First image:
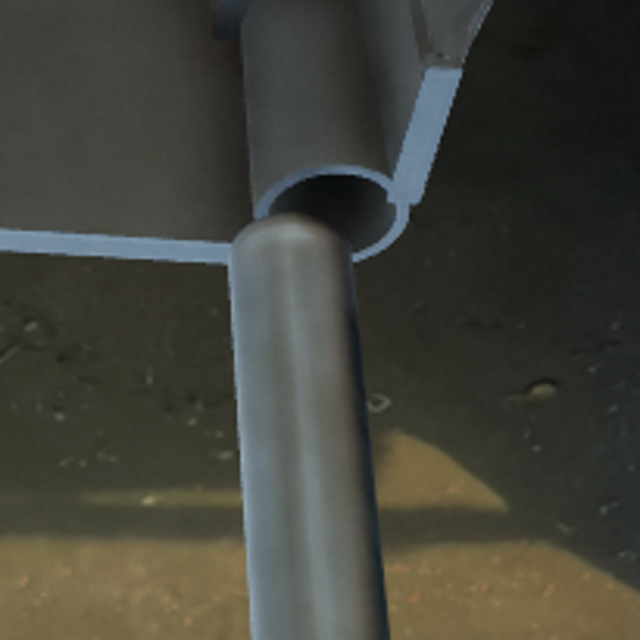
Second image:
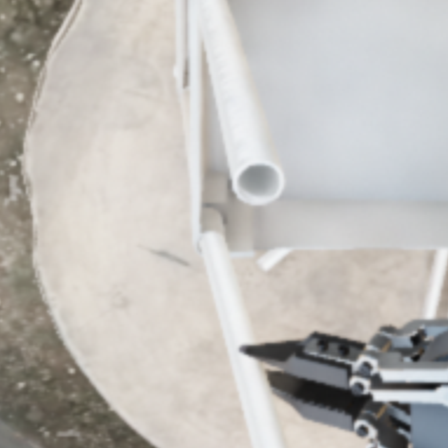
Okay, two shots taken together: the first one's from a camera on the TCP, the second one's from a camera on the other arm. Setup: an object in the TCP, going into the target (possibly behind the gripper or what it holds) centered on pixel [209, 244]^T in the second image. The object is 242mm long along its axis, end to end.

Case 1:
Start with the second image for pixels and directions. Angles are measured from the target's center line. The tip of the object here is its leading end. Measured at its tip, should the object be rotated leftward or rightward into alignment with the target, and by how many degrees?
Rightward, 4°

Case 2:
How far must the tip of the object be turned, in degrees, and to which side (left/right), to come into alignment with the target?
4 degrees, right

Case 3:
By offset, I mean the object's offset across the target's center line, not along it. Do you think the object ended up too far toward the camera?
Yes

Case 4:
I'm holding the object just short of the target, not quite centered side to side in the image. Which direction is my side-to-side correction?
Leftward.

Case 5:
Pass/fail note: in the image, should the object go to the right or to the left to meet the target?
To the left
